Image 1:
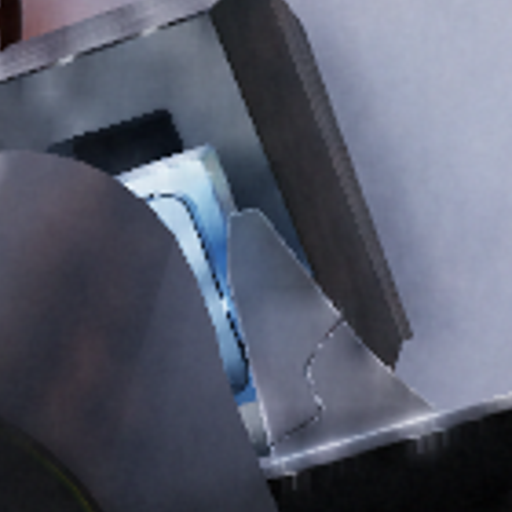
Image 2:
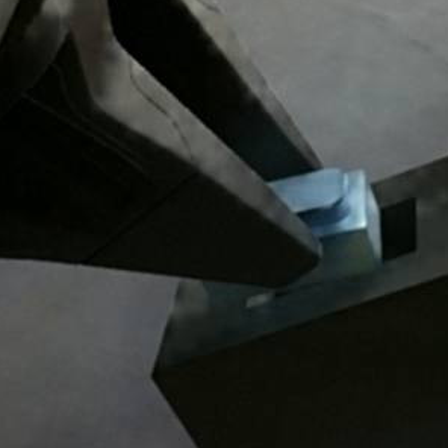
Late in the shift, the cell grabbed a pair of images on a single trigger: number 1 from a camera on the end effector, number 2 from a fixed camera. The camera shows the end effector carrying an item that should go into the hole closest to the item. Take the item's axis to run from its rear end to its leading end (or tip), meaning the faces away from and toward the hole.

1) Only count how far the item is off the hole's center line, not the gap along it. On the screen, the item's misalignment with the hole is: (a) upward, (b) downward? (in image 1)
(b) downward

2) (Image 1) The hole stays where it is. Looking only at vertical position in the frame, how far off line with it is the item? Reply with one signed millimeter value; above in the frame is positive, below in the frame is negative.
-2 mm

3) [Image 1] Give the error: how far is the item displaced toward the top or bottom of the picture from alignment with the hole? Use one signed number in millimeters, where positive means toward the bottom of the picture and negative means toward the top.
+2 mm

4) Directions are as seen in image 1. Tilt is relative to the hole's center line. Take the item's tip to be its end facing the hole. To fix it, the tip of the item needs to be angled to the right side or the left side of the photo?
It needs to be angled to the right side.

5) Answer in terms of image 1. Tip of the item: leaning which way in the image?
Left

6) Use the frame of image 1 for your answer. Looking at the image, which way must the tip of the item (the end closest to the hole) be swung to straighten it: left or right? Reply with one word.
right

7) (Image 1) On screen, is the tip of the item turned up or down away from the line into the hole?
down

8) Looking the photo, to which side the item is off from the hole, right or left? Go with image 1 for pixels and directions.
Right

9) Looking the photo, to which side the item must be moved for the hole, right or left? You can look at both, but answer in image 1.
Left

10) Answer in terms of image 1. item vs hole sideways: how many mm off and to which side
7 mm, right
